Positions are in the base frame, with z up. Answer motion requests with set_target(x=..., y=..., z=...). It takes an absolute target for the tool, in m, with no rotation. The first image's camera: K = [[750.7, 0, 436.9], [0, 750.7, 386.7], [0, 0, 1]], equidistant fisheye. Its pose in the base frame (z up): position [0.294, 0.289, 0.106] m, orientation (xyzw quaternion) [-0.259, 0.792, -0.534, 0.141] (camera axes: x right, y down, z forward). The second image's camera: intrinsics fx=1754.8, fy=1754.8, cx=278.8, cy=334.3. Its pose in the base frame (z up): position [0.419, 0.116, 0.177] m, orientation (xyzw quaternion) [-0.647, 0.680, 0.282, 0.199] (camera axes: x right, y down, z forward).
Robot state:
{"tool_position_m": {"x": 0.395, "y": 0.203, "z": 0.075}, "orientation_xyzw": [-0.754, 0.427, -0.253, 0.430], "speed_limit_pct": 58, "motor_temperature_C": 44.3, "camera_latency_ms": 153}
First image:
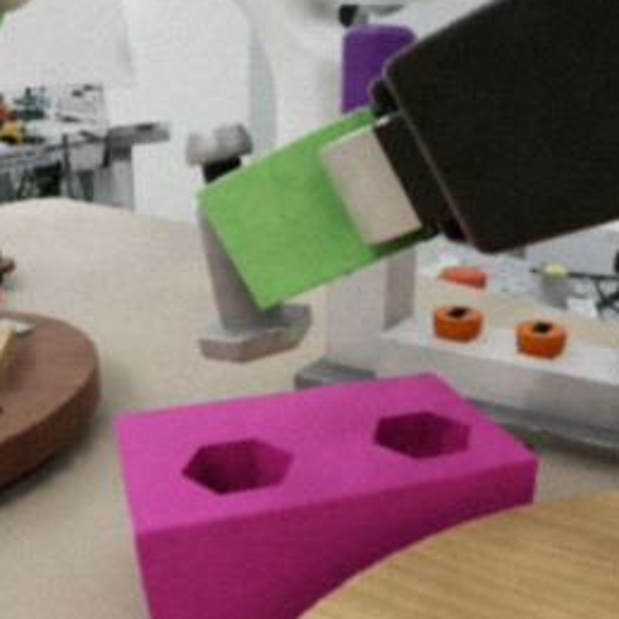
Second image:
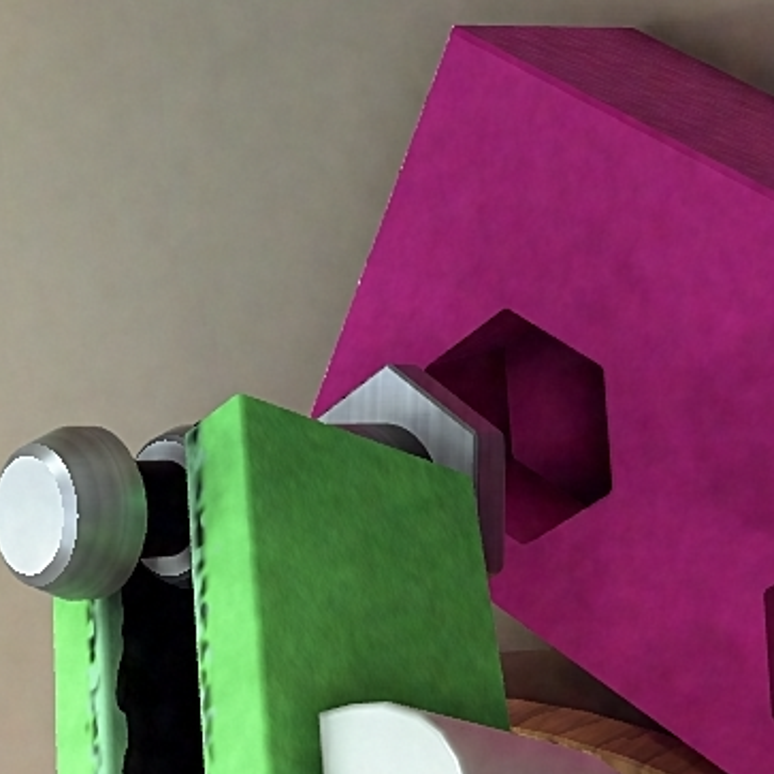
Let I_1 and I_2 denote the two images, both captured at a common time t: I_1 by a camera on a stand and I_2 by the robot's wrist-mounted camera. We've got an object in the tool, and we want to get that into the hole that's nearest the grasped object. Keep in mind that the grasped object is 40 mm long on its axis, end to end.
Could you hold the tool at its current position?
set_target(x=0.395, y=0.203, z=0.075)
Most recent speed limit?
58%
